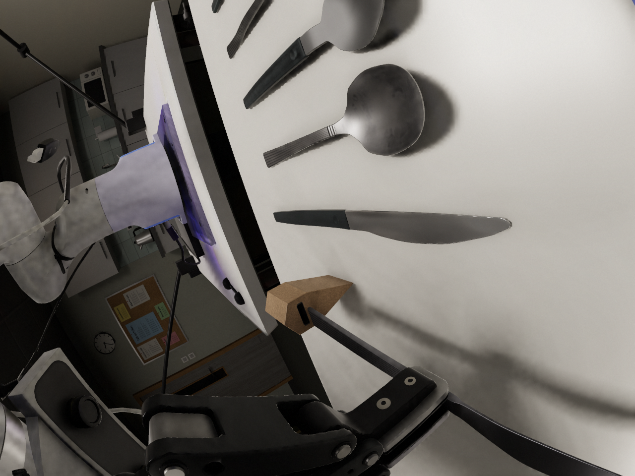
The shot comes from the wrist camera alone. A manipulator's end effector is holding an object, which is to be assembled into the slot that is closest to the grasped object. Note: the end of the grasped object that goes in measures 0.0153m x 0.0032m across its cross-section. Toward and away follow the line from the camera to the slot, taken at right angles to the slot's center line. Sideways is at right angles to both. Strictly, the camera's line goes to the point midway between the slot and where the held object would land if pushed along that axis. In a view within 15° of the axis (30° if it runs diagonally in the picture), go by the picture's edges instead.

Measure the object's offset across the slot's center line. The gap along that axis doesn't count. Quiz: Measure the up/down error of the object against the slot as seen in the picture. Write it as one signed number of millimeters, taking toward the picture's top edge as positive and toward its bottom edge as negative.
+1.8 mm

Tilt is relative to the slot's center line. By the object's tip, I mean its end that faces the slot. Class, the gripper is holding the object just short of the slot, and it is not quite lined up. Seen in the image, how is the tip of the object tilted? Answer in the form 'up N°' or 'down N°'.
up 3.0°

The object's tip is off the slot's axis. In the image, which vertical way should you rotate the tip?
Down

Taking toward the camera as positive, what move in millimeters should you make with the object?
3.7 mm

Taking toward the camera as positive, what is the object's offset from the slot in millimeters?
-3.7 mm

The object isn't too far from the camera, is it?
Yes, it is.
